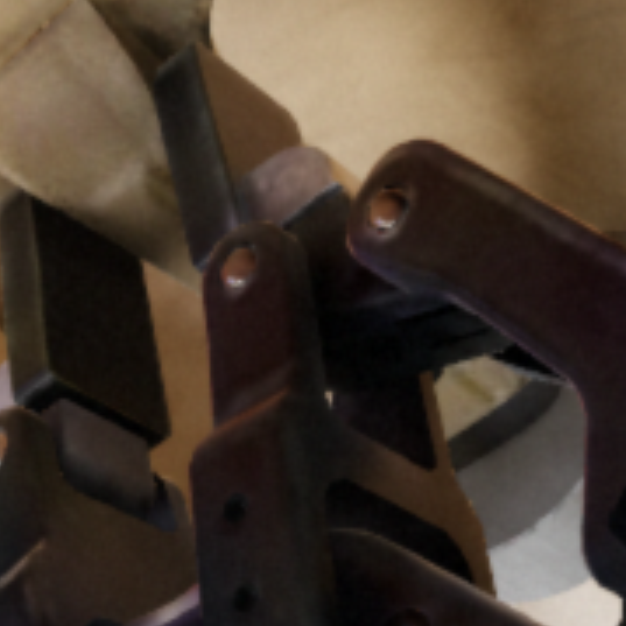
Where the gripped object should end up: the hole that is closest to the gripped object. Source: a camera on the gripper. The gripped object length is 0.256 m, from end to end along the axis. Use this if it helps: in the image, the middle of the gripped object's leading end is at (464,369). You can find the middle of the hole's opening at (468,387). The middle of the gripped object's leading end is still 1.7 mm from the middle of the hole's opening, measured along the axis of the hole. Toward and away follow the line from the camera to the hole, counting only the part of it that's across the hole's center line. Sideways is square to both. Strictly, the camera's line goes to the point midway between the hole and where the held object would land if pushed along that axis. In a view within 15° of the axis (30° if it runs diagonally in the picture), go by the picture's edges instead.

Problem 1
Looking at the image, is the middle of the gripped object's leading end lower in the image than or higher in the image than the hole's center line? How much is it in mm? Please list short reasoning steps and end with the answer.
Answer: Leading end at (464,369), hole at (468,387)
Gap along the axis ≈ 1.7 mm
Pushed straight in, it lands at (470,373)
Its miss has a component of 11.7 px up in the image
Scale that way ≈ 5.8 px/mm
Offset = 11.7 / 5.8 = 2.0 mm
Answer: higher, 2.0 mm
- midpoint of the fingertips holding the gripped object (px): (141,155)
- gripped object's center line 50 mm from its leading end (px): (276,229)
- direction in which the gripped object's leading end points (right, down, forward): [0.65, 0.48, 0.60]
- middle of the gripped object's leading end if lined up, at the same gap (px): (463,383)
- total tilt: 1 deg
